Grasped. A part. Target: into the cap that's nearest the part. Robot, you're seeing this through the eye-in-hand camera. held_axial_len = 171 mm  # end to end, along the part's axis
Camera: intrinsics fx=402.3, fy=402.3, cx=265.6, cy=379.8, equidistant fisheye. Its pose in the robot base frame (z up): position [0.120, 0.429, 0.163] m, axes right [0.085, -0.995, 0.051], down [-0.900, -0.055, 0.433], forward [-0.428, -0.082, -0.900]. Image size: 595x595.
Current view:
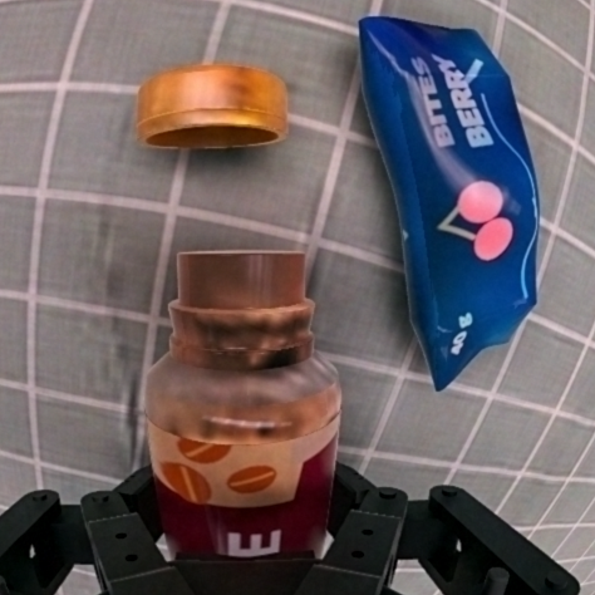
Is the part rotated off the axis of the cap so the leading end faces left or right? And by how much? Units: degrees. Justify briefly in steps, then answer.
Leading end at [241, 251]
50 mm back along its center line: [243, 429]
If it were straight, that would be at [245, 421]
The difference has a component of 3.3 px left
At about 3.39 px/mm, that's 3.3 / 3.39 = 1.0 mm
Its rear end leans asin(1.0 / 50) = 1° that way, so its leading end points right
Answer: Right, 1°
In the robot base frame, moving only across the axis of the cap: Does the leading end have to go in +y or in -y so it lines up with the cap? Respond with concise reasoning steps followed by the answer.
Move right ≈ -6.9 mm, along [0.09, -1.00, -0.04]
Move away from the camera ≈ 2.2 mm, along [-0.02, 0.04, -1.00]
y: -6.9 × -1.0 + 2.2 × 0.04 = 7.0 mm
Answer: +y
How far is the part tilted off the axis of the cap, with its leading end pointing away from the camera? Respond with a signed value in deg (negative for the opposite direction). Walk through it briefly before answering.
If it were straight, the part would be seen about 97° from end-on
It's seen about 91° from end-on
Its rear end leans 97 - 91 = 6° toward the camera, so its leading end points away from the camera
Answer: 6
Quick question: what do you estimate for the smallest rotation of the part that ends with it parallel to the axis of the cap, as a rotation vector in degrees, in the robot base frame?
[0, -5, 1]
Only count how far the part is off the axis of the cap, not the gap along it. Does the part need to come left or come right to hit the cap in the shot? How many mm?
Left, 6.9 mm
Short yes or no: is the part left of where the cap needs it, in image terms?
No
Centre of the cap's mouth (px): [212, 138]
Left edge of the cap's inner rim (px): [146, 142]
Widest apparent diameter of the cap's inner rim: 134 px
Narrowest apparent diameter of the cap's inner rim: 21 px
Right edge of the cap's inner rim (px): [279, 137]
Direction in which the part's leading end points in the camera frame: [0.01, -0.94, -0.33]
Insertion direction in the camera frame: [0.00, -0.91, -0.42]
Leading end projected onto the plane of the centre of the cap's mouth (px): [240, 136]
